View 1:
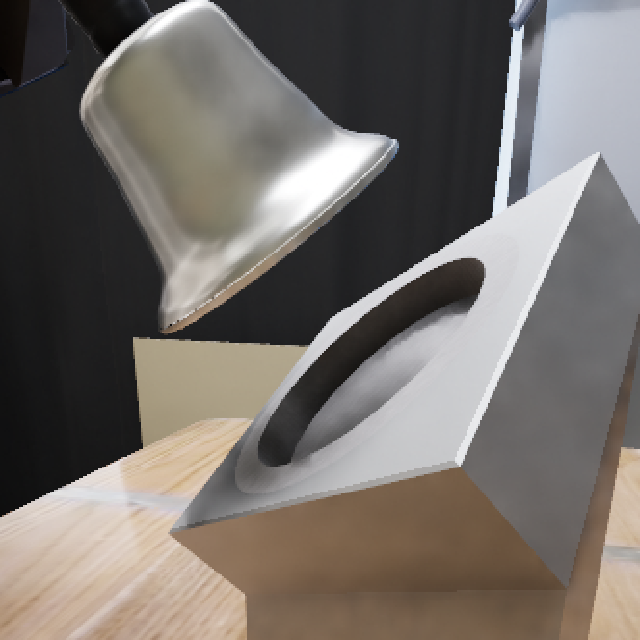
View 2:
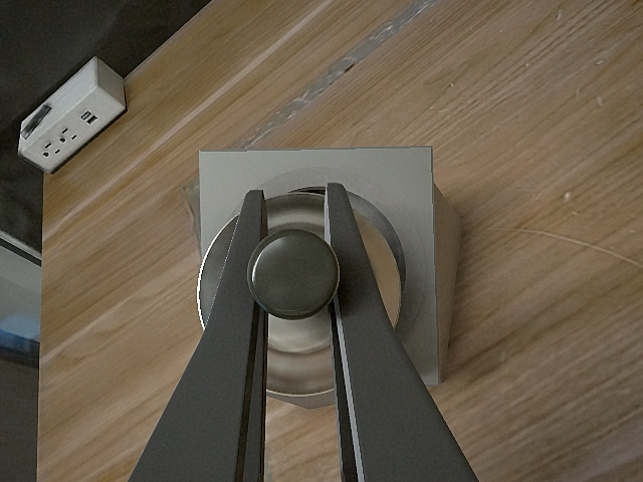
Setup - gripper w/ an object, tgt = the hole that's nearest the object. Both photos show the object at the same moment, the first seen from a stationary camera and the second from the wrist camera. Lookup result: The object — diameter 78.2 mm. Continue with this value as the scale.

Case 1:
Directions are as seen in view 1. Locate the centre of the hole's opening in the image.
(361, 358)
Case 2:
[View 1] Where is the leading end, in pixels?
(276, 241)
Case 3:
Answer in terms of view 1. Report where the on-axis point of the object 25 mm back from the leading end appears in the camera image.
(213, 153)
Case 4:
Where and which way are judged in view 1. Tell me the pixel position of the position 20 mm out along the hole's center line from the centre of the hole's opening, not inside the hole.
(312, 302)
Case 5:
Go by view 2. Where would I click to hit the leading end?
(299, 292)
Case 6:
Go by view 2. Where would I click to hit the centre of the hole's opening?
(320, 272)
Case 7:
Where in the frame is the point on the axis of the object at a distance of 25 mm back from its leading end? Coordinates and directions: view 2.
(299, 290)
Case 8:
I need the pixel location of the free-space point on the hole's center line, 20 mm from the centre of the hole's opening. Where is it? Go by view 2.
(322, 274)
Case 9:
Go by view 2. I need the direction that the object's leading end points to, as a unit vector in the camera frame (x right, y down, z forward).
[-0.03, 0.12, 0.99]
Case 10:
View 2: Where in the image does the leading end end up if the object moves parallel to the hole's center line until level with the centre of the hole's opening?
(298, 285)
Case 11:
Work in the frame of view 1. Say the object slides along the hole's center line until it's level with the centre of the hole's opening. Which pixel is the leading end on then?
(363, 342)
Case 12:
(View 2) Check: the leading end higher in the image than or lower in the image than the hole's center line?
lower
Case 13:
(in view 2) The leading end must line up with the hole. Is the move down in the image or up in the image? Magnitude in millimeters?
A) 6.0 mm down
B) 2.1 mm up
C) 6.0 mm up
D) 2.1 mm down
C
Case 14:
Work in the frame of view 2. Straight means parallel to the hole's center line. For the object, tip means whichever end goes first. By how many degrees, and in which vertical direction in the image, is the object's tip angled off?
6° down
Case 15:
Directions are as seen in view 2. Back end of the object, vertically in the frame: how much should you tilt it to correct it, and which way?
6°, down
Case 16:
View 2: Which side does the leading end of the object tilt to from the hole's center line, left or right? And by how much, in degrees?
2 degrees right
